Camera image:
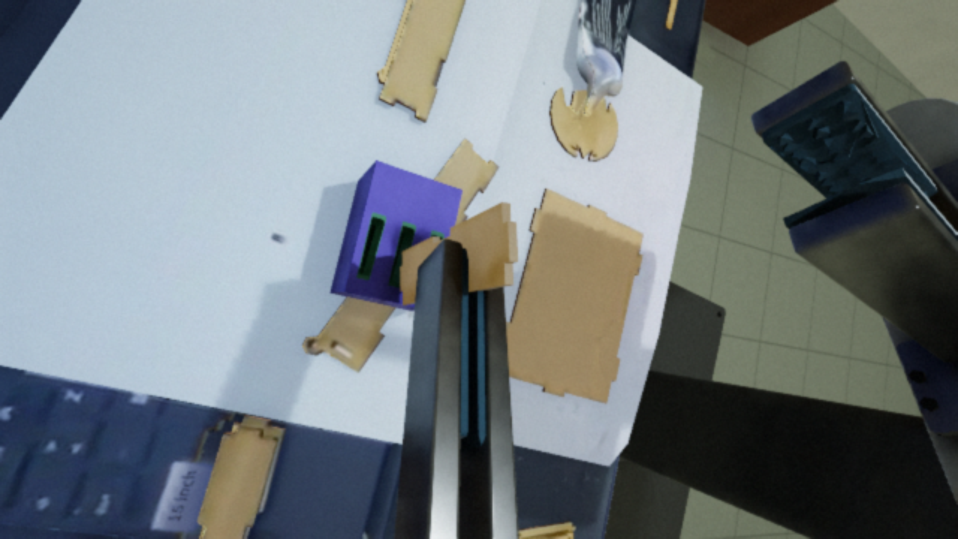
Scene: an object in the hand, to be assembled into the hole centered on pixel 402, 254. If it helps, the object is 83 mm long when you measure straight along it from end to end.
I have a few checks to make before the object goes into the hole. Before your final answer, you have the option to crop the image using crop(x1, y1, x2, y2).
crop(330, 180, 500, 350)
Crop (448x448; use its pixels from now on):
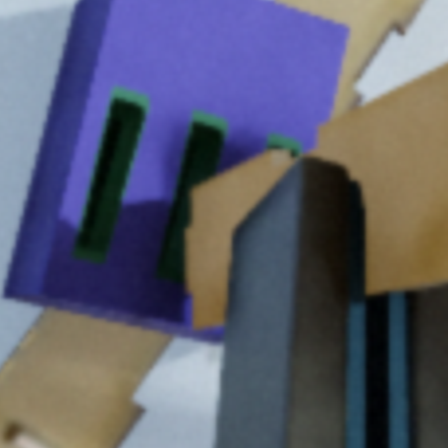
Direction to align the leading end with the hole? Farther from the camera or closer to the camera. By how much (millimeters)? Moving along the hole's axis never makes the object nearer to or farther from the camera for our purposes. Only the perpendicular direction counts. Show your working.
Leading end at (194, 260), hole at (192, 197)
Gap along the axis ≈ 2.7 mm
Pushed straight in, it lands at (189, 261)
Its miss has a component of 17.5 px closer to the camera
Scale that way ≈ 6.29 px/mm
Offset = 17.5 / 6.29 = 2.8 mm
Answer: 2.8 mm farther
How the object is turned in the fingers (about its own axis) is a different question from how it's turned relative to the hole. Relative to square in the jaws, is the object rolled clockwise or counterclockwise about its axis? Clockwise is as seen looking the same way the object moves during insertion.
Counterclockwise
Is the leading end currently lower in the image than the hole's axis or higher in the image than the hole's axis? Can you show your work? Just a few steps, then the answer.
Leading end at (194, 260), hole at (192, 197)
Gap along the axis ≈ 2.7 mm
Pushed straight in, it lands at (189, 261)
Its miss has a component of 61.9 px down in the image
Scale that way ≈ 6.49 px/mm
Offset = 61.9 / 6.49 = 9.5 mm
Answer: Lower
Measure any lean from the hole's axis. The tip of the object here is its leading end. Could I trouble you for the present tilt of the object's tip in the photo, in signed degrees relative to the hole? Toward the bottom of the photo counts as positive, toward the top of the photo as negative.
+3°
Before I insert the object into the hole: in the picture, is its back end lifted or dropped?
Lifted
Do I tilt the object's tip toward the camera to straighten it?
No.
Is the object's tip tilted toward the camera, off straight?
Yes.
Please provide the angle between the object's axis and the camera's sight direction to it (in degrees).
20
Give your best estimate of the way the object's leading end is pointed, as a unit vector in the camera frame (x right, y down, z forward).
[-0.46, 0.13, 0.88]
